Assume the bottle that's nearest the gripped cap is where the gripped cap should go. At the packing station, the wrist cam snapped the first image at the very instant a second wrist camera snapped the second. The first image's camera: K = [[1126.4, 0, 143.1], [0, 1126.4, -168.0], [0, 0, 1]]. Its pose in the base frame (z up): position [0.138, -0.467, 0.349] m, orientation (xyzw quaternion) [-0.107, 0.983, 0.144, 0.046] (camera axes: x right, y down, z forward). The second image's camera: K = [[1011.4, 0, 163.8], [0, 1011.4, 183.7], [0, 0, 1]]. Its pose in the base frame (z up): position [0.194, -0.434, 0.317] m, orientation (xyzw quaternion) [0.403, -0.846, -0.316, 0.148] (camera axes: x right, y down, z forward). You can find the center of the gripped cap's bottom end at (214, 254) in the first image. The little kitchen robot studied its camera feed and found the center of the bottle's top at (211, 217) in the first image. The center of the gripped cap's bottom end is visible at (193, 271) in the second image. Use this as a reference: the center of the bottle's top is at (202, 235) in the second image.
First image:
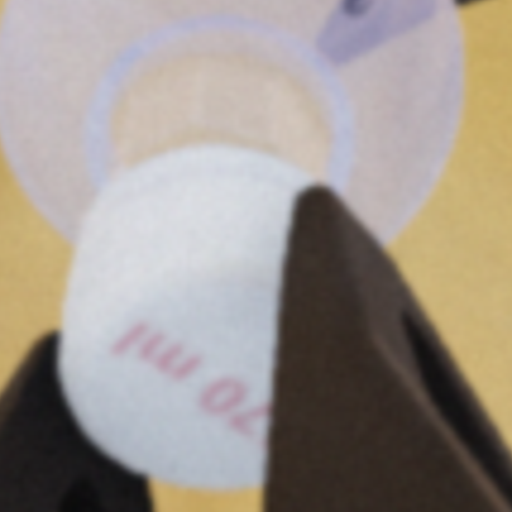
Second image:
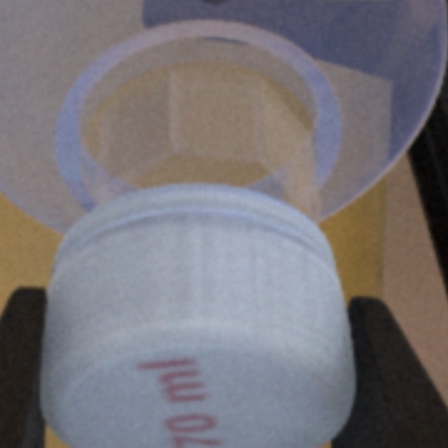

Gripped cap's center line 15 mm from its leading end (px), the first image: (218, 358)
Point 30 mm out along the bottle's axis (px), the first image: (191, 408)
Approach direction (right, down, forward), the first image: [0.12, -0.27, 0.95]
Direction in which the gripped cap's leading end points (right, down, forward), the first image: [0.03, -0.38, 0.92]
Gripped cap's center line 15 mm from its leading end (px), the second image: (195, 387)
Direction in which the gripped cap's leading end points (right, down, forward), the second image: [0.00, -0.76, 0.65]
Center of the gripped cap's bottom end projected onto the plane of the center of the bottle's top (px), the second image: (193, 248)
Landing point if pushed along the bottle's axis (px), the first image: (215, 235)

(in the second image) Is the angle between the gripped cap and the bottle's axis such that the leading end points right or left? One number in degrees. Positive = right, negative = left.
0

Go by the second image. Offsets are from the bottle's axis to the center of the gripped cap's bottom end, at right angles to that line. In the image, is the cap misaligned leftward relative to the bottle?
Yes

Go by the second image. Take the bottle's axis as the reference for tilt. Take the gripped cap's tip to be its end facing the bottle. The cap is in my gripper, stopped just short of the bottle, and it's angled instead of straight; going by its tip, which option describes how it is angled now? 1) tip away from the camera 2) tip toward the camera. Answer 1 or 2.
2

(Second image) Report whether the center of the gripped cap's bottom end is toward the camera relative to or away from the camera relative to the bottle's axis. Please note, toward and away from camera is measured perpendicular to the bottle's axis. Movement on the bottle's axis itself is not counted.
Away

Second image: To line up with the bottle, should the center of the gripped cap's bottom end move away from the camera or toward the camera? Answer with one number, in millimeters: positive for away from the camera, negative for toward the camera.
-2.1

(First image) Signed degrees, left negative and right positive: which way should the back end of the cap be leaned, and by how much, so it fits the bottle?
-6°

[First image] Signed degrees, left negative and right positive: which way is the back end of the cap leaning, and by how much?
+6°

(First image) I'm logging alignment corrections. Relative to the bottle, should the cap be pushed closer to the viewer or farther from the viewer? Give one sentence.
It should be pushed closer to the viewer.
